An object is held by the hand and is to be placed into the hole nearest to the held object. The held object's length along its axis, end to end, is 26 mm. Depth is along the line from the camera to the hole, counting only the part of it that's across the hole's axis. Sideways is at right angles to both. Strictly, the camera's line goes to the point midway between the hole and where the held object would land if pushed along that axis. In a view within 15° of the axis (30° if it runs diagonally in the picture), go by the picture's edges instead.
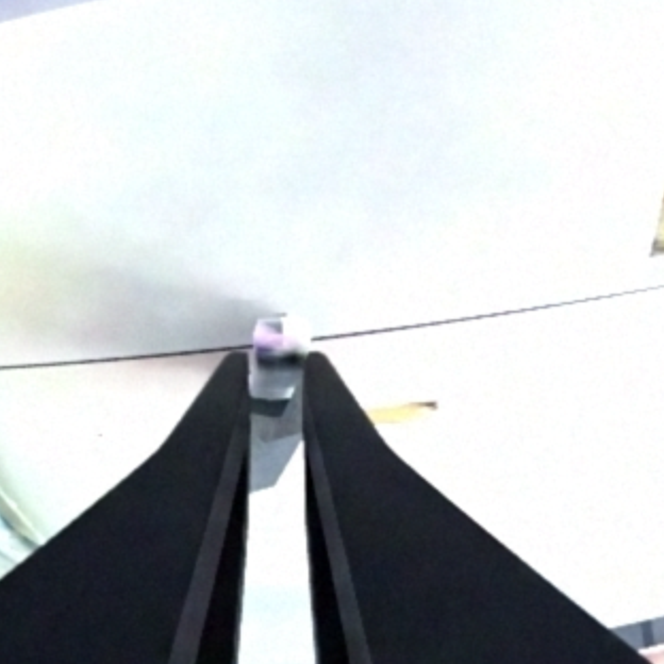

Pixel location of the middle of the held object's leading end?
[270, 385]

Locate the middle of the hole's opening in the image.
[271, 402]

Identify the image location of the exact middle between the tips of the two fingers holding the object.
[276, 381]

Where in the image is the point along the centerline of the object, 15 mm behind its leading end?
[276, 358]

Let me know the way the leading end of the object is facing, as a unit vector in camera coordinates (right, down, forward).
[-0.03, 0.50, 0.86]

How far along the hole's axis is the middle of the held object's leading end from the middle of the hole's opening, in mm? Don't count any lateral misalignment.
0.8 mm

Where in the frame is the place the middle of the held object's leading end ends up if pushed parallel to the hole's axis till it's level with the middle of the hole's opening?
[269, 387]

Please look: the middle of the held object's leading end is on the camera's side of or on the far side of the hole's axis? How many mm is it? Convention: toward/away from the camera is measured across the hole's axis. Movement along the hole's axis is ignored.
2.5 mm to the far side

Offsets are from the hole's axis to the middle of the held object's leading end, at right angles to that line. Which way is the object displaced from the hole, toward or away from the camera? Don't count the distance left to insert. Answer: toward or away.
away

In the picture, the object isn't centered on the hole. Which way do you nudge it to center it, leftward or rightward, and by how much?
Rightward, 1.2 mm

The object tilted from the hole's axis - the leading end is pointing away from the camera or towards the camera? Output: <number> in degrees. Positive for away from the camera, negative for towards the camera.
16

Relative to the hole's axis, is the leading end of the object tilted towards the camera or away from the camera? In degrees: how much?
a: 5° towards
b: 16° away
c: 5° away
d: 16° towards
b

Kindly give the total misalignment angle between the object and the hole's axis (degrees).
16
